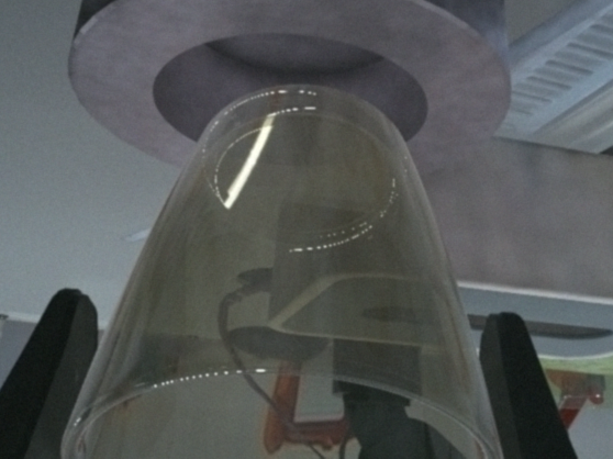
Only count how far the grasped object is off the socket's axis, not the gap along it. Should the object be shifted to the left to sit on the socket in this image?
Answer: Yes
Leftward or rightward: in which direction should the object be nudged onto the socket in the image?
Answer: Leftward
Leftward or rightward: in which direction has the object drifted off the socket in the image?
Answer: Rightward
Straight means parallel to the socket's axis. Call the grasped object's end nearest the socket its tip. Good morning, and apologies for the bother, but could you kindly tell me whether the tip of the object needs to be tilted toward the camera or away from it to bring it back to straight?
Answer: Toward
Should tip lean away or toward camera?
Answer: toward
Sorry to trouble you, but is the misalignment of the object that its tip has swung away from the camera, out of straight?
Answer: Yes
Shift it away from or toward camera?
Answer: Toward
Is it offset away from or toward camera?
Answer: Away
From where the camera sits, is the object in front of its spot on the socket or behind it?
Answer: behind
